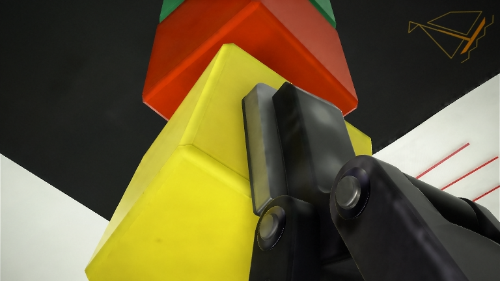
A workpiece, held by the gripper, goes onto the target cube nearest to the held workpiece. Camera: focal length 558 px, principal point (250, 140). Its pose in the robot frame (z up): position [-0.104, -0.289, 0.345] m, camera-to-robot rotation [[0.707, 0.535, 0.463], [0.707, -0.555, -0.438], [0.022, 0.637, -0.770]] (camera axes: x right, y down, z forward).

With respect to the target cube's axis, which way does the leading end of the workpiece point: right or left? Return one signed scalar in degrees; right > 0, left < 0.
9

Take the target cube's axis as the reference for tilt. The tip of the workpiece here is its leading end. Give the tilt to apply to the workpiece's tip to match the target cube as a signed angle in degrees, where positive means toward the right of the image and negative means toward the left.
-9°

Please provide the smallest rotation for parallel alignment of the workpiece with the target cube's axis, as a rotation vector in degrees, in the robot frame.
[-3, 10, 0]

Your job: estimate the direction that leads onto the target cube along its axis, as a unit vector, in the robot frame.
[0.00, 0.00, -1.00]

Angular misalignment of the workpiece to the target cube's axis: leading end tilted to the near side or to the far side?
far side

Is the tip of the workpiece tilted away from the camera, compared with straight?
Yes

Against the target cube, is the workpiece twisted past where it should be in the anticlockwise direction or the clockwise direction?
anticlockwise

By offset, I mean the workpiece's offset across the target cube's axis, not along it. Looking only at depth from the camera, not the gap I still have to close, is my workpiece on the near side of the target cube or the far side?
It's on the far side.

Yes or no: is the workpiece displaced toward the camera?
No

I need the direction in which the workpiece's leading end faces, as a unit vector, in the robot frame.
[0.18, 0.05, -0.98]

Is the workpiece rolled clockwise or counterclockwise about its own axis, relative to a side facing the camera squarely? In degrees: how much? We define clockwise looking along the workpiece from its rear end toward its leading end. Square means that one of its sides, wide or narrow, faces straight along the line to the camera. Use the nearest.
clockwise, 23°

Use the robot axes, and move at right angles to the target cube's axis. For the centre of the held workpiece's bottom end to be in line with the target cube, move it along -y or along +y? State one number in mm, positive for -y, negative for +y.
-1.4

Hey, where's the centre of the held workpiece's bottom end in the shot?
(253, 147)

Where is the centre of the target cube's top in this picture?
(251, 105)

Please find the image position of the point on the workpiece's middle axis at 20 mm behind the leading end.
(243, 191)

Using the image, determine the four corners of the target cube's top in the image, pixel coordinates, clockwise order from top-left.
(140, 102), (256, 3), (360, 107), (247, 184)

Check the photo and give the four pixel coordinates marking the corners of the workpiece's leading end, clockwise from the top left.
(228, 37), (375, 137), (273, 234), (143, 157)

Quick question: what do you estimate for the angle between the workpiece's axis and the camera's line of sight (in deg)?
36°

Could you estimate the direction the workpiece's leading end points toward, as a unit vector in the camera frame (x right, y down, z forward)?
[0.14, -0.56, 0.82]

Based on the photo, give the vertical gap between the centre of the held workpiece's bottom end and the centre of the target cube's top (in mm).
17.8 mm

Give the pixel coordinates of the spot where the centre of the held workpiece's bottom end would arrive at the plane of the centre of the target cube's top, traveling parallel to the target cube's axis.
(252, 111)

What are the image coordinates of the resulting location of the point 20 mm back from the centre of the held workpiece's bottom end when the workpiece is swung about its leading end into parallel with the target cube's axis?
(255, 196)
